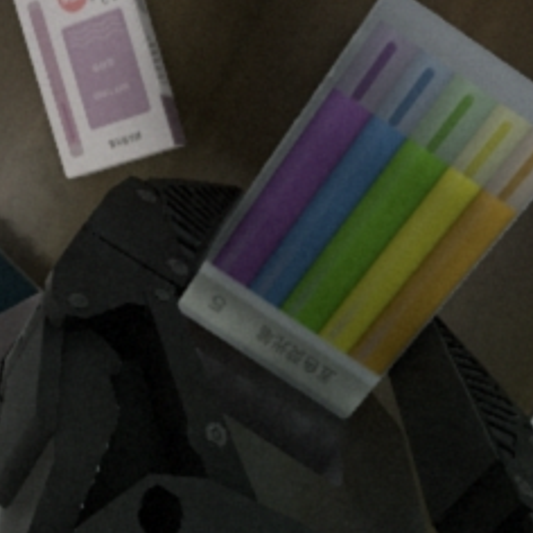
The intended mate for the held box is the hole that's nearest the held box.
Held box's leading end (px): [260, 353]
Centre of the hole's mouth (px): [231, 392]
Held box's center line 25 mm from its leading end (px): [296, 305]
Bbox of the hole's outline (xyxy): [112, 313, 342, 490]
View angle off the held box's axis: 59.2°
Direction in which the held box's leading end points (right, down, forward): [-0.55, 0.81, 0.19]
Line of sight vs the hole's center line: 56.4°
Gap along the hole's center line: 5.5 mm
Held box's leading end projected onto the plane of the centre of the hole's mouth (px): [253, 364]
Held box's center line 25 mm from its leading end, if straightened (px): [291, 300]
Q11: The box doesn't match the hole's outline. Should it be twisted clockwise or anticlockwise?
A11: clockwise
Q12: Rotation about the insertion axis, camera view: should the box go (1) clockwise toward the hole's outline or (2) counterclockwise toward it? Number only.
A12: 1
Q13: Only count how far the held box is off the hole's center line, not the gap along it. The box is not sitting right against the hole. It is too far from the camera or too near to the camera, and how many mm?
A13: Too far from the camera, by 22.6 mm.
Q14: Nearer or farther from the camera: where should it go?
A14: nearer
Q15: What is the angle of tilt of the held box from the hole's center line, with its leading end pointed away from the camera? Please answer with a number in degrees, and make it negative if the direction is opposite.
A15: 2.8
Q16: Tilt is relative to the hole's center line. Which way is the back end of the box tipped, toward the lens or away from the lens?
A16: Toward the lens
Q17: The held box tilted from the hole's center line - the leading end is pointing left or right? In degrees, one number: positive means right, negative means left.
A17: -6.1
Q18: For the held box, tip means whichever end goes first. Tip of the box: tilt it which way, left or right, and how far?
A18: 6.1° to the right
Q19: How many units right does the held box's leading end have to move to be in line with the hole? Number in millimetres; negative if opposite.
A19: -1.7
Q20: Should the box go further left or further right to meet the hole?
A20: left
